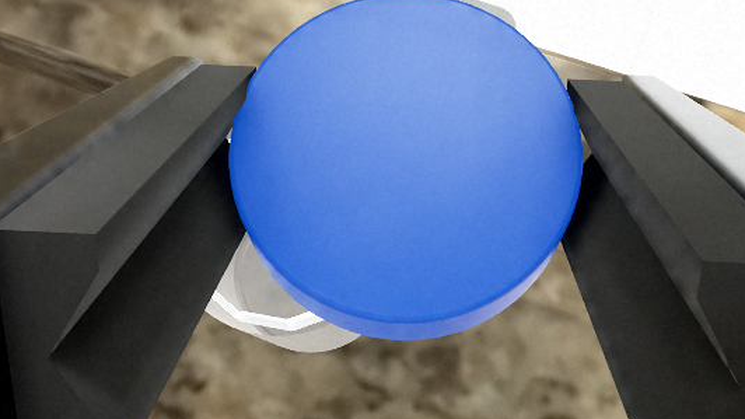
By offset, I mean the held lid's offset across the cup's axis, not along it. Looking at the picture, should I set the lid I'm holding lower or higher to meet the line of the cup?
higher
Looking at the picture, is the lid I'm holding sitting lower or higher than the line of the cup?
lower
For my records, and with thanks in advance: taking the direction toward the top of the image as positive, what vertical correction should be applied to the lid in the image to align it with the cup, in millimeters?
+5.3 mm
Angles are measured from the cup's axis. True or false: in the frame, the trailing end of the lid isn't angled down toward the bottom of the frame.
True
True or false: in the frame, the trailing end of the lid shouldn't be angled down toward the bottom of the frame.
False
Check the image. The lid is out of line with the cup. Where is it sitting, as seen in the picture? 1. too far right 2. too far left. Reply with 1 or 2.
1
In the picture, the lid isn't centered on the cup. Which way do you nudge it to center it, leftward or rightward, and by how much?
Leftward, 24.2 mm
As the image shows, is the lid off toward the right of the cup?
Yes
